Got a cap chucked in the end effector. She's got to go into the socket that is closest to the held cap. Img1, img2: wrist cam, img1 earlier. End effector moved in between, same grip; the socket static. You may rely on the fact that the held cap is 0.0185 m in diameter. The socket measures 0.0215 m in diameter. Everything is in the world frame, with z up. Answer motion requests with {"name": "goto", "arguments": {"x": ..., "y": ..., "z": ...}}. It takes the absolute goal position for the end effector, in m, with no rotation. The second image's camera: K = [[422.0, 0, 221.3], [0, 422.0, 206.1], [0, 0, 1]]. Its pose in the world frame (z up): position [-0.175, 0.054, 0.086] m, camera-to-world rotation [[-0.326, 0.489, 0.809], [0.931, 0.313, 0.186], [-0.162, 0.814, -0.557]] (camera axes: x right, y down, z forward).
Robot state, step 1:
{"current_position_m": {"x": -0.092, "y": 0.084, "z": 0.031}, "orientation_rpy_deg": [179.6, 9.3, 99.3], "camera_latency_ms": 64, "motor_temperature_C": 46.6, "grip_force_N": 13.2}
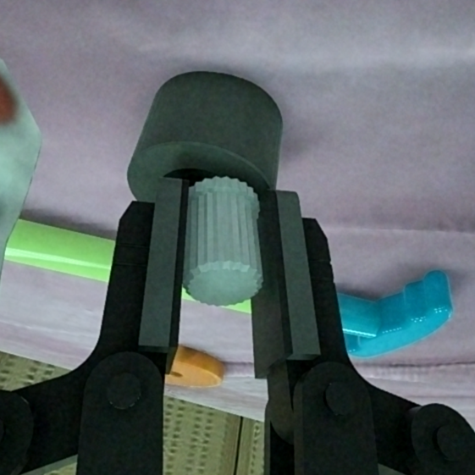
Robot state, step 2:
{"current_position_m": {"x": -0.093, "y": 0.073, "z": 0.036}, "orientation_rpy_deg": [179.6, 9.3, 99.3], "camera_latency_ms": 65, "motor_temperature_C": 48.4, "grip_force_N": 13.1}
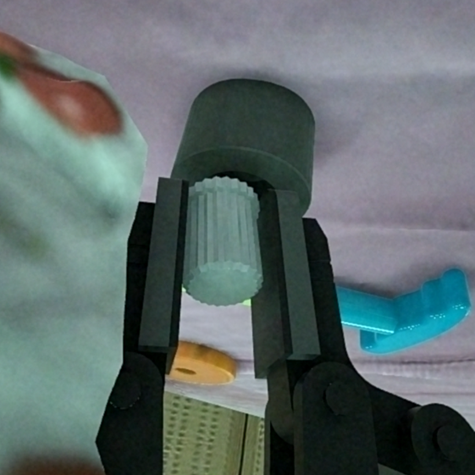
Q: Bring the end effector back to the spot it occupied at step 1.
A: {"name": "goto", "arguments": {"x": -0.092, "y": 0.084, "z": 0.031}}
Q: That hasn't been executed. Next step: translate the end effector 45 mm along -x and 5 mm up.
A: {"name": "goto", "arguments": {"x": -0.138, "y": 0.073, "z": 0.041}}
